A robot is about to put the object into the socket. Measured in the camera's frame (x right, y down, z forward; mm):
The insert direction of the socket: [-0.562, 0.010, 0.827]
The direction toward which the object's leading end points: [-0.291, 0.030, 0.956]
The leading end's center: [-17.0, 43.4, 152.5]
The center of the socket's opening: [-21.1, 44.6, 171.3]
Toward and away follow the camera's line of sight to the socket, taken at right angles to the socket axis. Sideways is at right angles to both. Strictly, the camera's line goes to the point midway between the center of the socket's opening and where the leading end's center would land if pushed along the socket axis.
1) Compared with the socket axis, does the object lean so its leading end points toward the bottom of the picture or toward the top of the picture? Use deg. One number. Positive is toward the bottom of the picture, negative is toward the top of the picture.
-7

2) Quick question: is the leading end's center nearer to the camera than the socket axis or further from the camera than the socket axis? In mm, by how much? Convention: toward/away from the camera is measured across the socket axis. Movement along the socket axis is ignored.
Nearer, 6.8 mm

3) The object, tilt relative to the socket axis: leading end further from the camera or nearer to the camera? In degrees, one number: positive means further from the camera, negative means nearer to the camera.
16
